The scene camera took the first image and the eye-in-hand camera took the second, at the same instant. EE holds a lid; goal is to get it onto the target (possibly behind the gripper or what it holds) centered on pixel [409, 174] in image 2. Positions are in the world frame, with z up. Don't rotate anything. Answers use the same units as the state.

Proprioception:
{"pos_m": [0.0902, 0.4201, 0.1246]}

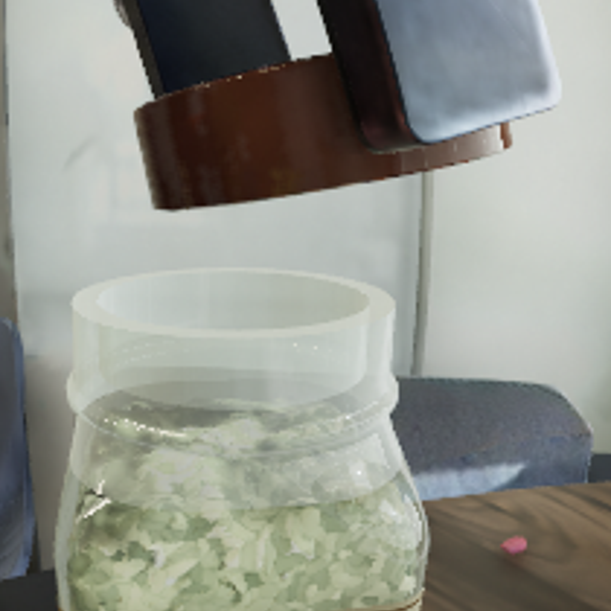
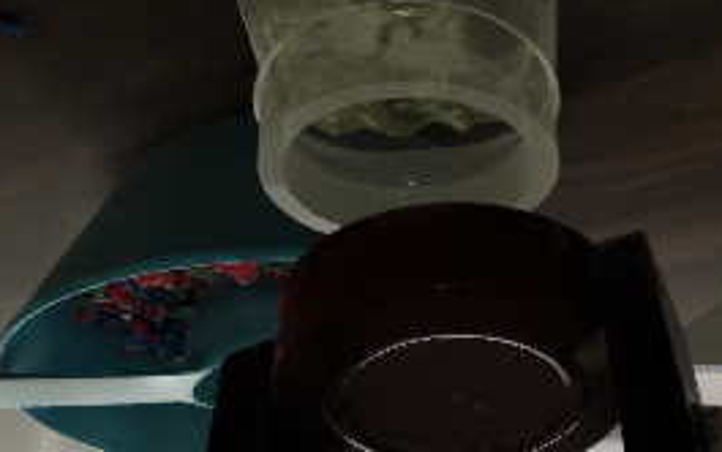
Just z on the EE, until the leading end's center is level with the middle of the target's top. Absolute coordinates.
[0.0902, 0.4201, 0.1104]
